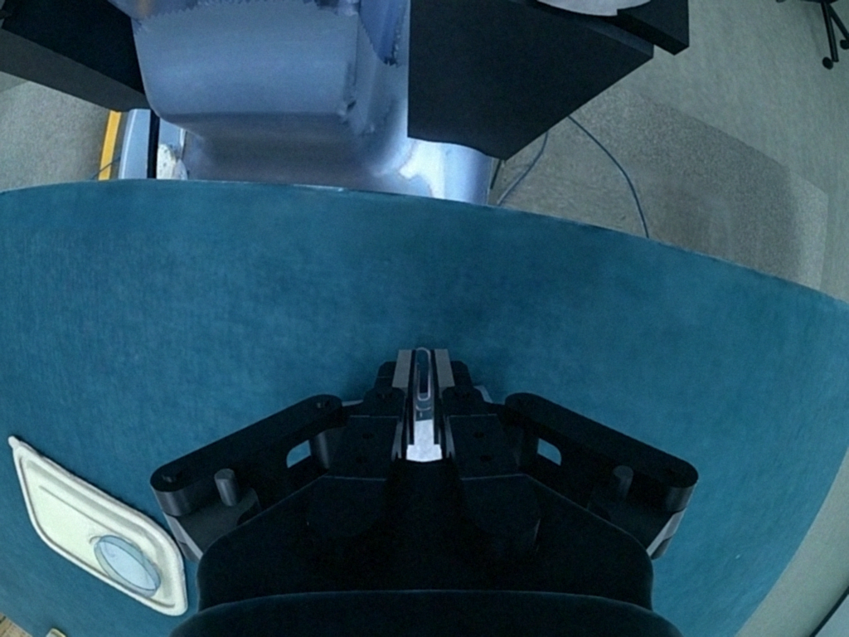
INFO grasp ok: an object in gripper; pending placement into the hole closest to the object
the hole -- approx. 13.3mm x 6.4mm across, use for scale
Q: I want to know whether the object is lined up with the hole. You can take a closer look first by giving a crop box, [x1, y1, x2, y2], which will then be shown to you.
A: [360, 320, 480, 440]
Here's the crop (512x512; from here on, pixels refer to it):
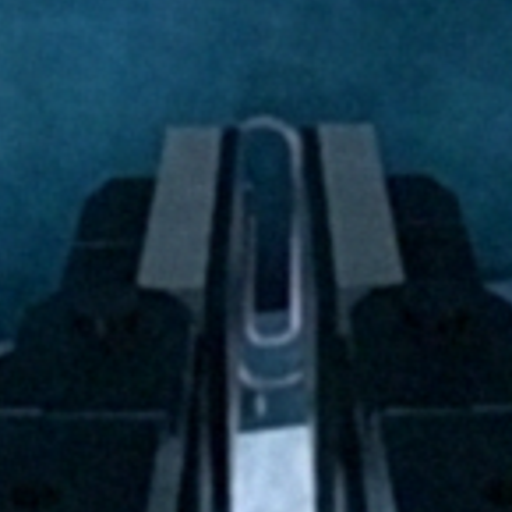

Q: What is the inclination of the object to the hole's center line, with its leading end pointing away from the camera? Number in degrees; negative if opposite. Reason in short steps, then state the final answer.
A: If it were straight, the object would be seen about 65° from end-on
It's seen about 66° from end-on
Its rear end leans 66 - 65 = 1° away from the camera, so its leading end points towards the camera
So: -1

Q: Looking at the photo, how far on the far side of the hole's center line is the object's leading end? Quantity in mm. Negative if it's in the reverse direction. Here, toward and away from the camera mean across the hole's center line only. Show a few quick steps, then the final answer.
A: Leading end at (272, 390), hole at (199, 411)
Gap along the axis ≈ 2.3 mm
Pushed straight in, it lands at (275, 410)
Its miss has a component of 9.5 px towards the camera
Scale that way ≈ 4.26 px/mm
Offset = 9.5 / 4.26 = 2.2 mm
So: -2.2

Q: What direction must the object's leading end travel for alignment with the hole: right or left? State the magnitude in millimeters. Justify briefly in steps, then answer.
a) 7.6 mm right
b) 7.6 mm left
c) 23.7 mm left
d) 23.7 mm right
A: Leading end at (272, 390), hole at (199, 411)
Gap along the axis ≈ 2.3 mm
Pushed straight in, it lands at (275, 410)
Its miss has a component of 75.3 px right
Scale that way ≈ 9.89 px/mm
Offset = 75.3 / 9.89 = 7.6 mm
So: b

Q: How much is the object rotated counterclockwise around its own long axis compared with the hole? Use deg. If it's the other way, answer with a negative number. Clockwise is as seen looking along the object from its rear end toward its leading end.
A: 4

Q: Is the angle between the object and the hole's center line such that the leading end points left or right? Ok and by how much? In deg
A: 6° left

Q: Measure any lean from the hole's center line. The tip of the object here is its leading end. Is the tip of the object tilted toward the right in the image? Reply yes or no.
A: no

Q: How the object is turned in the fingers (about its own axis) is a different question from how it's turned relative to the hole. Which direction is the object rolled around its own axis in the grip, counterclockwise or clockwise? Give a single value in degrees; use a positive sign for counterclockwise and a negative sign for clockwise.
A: 7

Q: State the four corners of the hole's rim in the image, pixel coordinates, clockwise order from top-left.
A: (135, 405), (263, 390), (265, 417), (134, 432)

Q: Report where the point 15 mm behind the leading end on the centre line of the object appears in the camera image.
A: (270, 248)

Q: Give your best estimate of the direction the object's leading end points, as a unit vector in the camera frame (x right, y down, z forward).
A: [0.01, 0.98, 0.18]

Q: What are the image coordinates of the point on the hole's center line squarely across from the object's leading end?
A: (196, 391)

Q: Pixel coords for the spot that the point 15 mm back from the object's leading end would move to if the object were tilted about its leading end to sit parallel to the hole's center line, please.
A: (255, 250)
